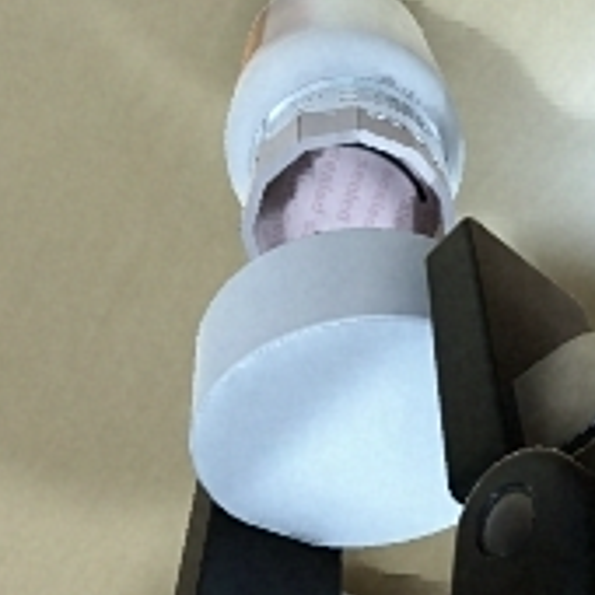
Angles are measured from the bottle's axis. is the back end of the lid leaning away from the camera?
yes
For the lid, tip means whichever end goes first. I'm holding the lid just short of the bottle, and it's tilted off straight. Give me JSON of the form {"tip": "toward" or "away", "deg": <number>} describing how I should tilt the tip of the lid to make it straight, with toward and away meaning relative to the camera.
{"tip": "away", "deg": 8}
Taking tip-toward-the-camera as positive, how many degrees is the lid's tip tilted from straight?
8 degrees
